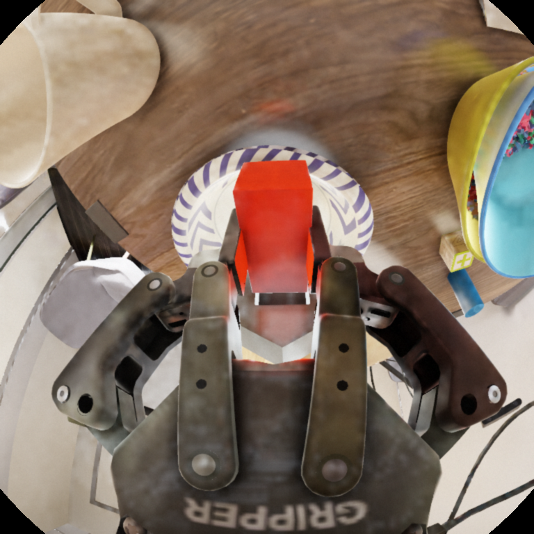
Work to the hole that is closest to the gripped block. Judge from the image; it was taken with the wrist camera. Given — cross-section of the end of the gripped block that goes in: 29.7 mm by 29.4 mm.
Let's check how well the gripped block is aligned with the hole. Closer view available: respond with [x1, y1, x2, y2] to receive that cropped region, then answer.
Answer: [190, 150, 400, 360]
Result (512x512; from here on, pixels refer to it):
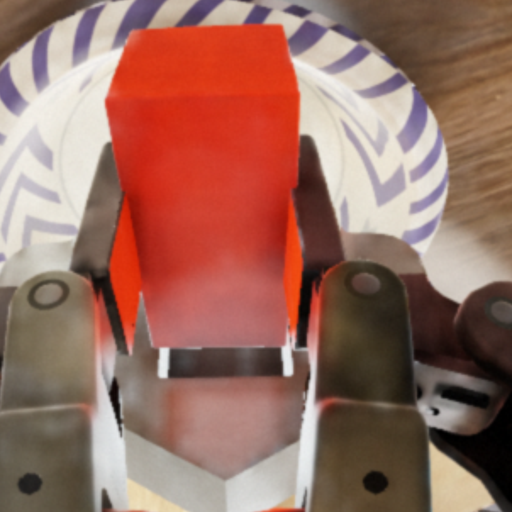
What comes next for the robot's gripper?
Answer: Shift the gripped block 0.9 mm to the right and 2.6 mm toward the viewer. Then push it straight in.
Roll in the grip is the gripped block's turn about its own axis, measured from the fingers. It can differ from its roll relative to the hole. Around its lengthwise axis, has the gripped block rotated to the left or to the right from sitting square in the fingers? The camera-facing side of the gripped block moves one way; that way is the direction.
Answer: left
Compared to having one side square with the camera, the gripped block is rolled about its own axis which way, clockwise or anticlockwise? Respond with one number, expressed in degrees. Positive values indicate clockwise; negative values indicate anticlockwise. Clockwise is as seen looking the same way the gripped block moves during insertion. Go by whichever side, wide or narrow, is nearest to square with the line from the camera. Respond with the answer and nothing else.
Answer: 4
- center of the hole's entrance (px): (224, 324)
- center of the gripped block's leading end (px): (219, 299)
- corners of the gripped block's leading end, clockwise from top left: (161, 257), (279, 255), (286, 348), (149, 349)
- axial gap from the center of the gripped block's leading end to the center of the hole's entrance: 6.0 mm
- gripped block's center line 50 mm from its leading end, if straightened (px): (209, 109)
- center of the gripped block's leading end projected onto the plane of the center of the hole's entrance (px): (220, 316)
